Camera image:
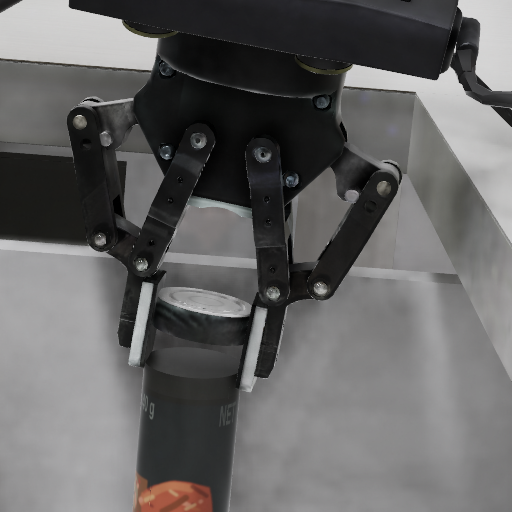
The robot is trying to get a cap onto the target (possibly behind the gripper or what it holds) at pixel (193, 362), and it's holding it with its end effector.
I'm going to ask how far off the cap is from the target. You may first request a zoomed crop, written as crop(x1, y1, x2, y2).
crop(70, 250, 280, 460)
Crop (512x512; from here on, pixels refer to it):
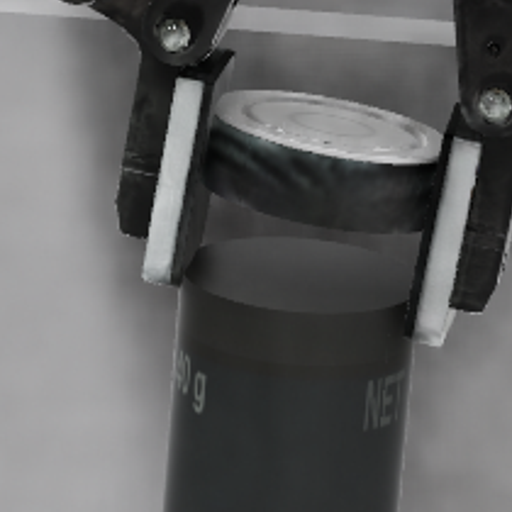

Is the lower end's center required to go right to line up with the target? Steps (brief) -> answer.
Lower end at (318, 198), target at (300, 274)
Gap along the axis ≈ 13.3 mm
Pushed straight on, it lands at (311, 274)
Its miss has a component of 10.6 px right
Scale that way ≈ 6.0 px/mm
Offset = 10.6 / 6.0 = 1.8 mm
Answer: no

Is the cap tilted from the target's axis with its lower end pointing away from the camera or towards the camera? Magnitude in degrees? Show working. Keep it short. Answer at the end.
If it were straight, the cap would be seen about 73° from end-on
It's seen about 77° from end-on
Its back end leans 77 - 73 = 4° away from the camera, so its lower end points towards the camera
Answer: 4 degrees towards

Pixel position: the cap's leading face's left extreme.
(198, 175)

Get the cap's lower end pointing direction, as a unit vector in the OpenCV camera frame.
[-0.19, 0.96, 0.19]

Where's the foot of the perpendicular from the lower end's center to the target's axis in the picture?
(307, 197)
